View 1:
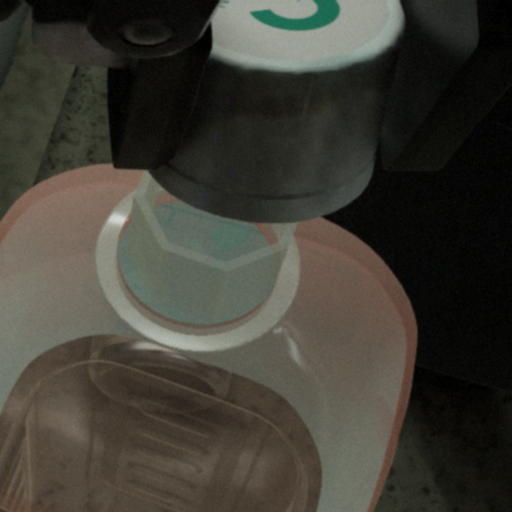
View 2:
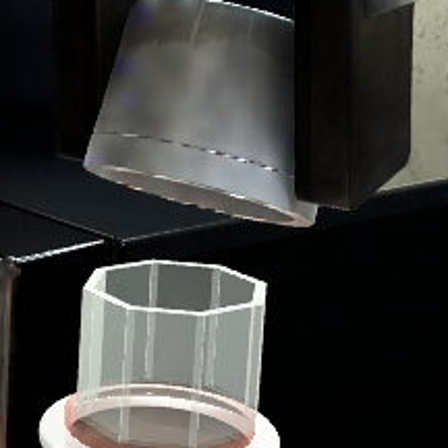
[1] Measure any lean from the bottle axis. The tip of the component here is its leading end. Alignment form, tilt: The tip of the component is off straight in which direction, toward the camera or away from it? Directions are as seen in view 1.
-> The tip is off straight by 20° toward the camera.
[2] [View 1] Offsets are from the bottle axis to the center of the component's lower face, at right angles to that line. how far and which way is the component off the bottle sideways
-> 3 mm right
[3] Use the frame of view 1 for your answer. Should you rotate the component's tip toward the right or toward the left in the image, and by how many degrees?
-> Toward the left, 5°
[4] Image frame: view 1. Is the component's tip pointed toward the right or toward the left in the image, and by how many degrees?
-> Toward the right, 5°
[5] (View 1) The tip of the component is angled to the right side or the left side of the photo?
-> It is angled to the right side.
